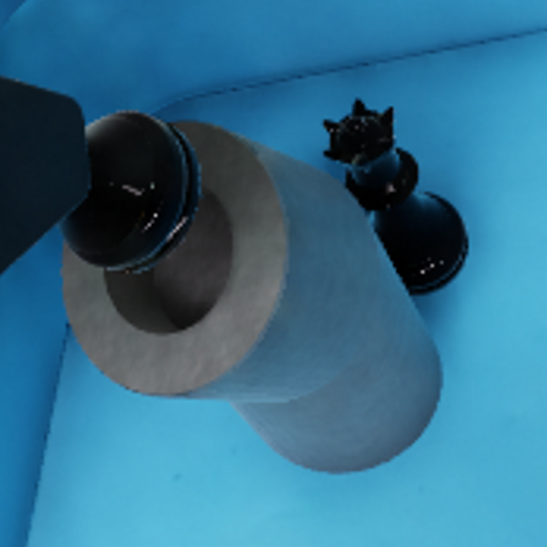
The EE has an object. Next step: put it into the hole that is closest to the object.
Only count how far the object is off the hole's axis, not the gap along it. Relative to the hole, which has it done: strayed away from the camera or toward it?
toward

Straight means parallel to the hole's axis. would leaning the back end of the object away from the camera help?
no

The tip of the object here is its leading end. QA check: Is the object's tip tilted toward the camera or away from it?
The tip is tilted 8° toward the camera.

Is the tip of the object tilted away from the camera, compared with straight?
No

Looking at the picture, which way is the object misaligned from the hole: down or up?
Up

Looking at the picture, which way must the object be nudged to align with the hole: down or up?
Down
